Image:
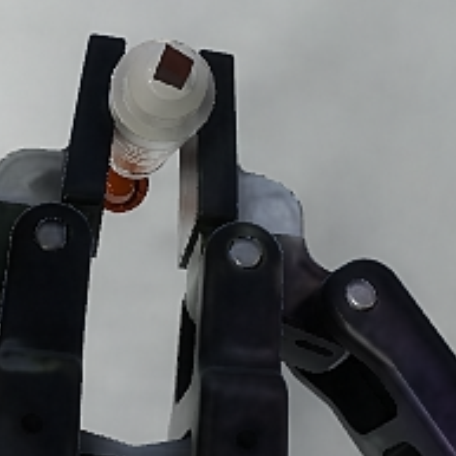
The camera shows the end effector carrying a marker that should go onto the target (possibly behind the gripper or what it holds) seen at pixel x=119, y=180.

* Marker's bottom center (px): (135, 147)
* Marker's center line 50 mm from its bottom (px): (146, 124)
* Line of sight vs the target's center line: 7°
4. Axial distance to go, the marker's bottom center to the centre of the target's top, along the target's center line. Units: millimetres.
Hard to tell from nearly end-on: roughly 0 to 9 mm. A side view would settle it.
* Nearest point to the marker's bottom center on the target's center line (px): (120, 178)
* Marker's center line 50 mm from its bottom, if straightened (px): (151, 109)
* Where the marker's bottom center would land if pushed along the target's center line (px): (134, 150)
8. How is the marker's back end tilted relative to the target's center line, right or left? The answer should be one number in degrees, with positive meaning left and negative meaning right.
1
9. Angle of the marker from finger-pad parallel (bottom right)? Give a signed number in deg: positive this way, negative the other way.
1
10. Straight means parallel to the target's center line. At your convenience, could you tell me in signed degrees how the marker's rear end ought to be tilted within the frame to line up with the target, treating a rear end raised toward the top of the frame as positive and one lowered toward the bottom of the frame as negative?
+4°
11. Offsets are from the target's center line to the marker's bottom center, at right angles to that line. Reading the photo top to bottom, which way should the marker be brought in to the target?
Toward the bottom
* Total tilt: 4°
